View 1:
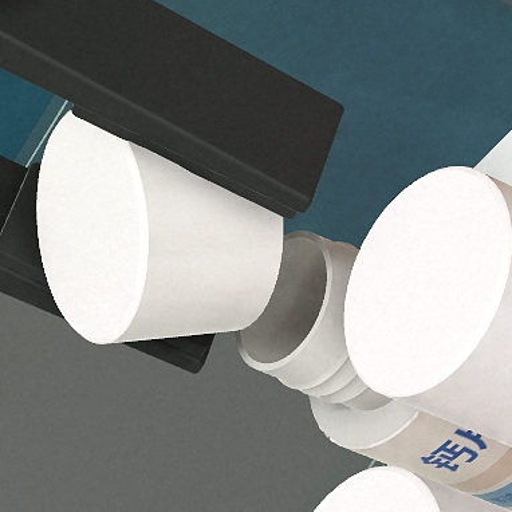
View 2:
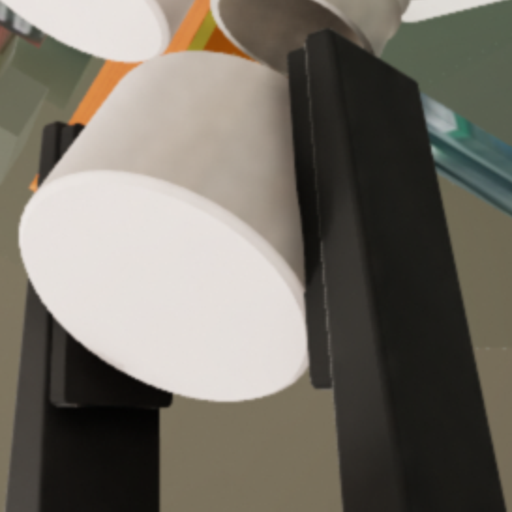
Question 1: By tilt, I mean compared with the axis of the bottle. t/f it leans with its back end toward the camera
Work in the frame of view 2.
true

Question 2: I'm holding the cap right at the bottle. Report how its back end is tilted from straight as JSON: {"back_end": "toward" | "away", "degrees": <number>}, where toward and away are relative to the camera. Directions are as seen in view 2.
{"back_end": "toward", "degrees": 24}

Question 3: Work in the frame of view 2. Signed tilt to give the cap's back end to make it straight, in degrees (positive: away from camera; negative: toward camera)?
+24°

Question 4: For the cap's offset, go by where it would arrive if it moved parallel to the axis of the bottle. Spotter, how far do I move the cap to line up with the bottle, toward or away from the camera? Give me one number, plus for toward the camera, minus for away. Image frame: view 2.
+9.8 mm
